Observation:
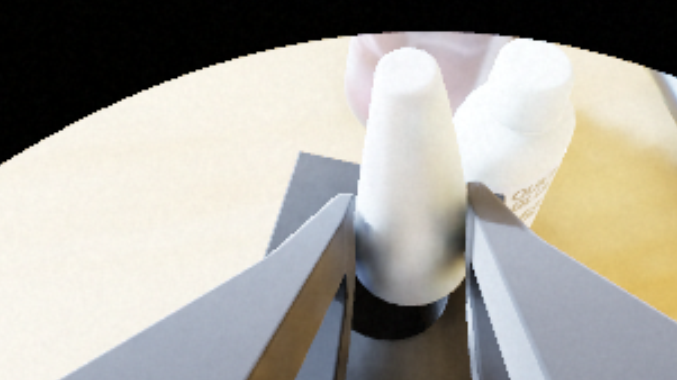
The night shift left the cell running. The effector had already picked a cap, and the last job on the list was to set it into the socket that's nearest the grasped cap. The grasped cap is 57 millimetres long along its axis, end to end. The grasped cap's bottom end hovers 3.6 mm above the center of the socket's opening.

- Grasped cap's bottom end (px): (411,250)
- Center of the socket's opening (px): (387,280)
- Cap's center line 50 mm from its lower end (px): (408,97)
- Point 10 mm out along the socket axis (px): (395,252)
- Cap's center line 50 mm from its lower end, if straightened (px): (466,72)
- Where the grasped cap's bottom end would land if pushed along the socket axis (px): (408,259)
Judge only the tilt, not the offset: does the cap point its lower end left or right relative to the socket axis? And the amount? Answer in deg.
Right, 8 degrees
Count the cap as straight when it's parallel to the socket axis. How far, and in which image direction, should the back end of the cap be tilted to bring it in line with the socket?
8° to the right
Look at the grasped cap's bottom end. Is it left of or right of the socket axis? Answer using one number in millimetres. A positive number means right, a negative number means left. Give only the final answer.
2.9
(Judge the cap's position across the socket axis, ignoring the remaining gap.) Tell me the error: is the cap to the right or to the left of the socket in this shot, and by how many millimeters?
To the right, 2.9 millimeters
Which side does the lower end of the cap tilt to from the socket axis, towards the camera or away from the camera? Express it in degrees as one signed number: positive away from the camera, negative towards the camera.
8
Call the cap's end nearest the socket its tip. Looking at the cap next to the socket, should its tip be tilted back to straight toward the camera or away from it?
Its tip should be tilted back toward the camera.
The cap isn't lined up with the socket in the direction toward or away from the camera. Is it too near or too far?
Too far
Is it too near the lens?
No
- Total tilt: 12 degrees
